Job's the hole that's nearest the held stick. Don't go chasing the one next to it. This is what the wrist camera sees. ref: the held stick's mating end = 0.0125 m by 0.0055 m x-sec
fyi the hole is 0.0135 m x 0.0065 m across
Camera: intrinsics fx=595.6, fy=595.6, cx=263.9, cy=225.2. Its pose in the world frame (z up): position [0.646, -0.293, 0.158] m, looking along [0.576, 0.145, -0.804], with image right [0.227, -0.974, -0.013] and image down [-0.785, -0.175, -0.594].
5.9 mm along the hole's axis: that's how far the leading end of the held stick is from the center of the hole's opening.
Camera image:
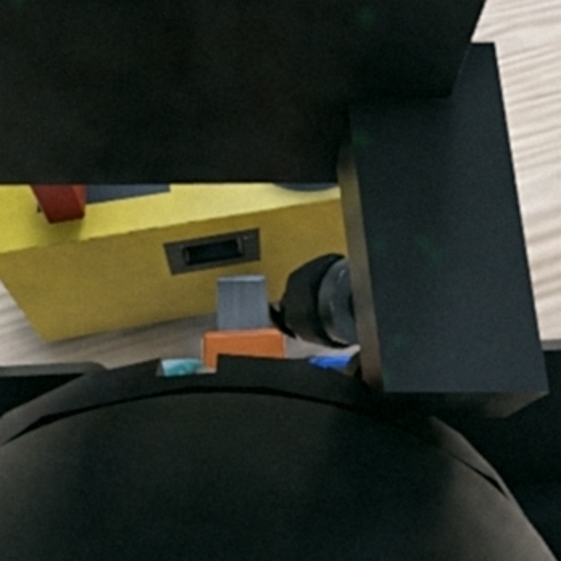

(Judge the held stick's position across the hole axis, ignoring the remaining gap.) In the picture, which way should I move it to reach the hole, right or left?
left
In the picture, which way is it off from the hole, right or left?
right
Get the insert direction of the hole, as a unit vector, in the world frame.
[0.91, 0.41, 0.00]
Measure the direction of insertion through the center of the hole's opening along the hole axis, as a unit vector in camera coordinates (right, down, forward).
[-0.19, -0.79, 0.59]
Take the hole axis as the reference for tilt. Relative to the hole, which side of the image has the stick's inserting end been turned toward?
Right
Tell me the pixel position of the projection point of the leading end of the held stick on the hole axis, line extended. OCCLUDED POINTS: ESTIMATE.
(217, 271)
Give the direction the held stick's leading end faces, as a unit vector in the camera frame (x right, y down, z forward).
[-0.05, -0.96, 0.28]
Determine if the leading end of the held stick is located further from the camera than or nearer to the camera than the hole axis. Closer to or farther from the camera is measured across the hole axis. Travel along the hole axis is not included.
further
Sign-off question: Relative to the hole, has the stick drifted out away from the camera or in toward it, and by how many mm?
Out away from the camera, 5 mm
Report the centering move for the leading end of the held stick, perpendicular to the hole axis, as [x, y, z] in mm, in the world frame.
[-2.4, 5.3, 4.3]
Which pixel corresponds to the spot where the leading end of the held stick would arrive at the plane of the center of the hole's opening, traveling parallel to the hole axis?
(237, 257)
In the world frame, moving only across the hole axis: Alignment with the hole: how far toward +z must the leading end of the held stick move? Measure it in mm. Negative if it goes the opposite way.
4
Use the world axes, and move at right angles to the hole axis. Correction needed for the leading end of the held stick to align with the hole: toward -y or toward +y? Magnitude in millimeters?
+y, 5 mm
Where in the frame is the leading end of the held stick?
(241, 276)
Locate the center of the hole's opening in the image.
(213, 252)
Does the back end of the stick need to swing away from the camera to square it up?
No
